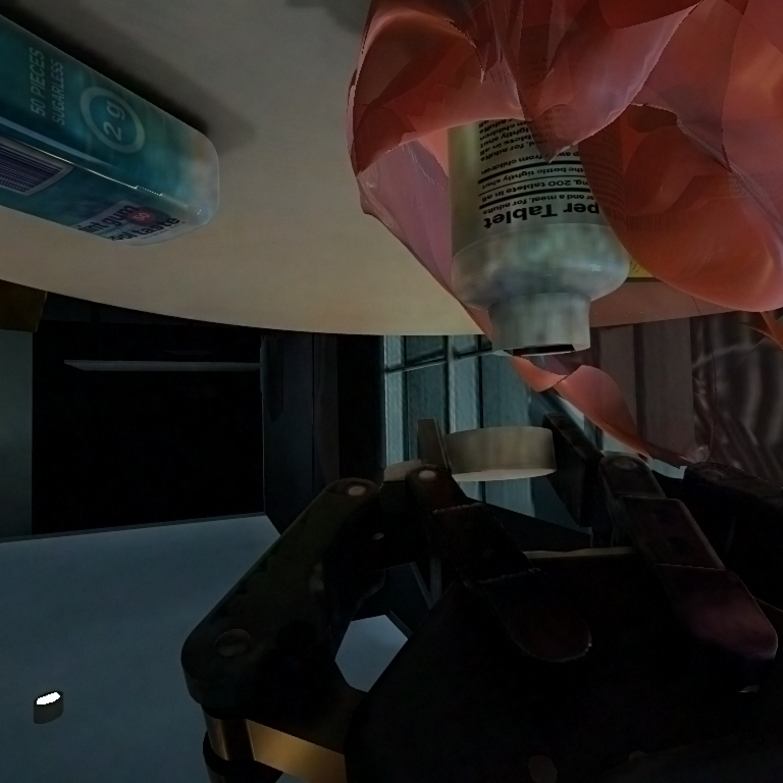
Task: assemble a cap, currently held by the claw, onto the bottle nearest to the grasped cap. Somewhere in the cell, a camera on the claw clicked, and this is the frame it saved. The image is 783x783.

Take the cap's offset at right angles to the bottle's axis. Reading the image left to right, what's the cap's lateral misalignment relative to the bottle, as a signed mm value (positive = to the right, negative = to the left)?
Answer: -17 mm

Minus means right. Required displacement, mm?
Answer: -17 mm

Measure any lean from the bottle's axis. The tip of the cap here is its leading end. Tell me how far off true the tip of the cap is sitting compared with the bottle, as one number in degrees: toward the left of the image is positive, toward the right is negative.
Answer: 4°

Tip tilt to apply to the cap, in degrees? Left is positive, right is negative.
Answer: -4°

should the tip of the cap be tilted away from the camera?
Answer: no

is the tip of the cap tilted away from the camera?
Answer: yes

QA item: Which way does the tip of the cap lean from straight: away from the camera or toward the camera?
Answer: The tip leans 12° away from the camera.
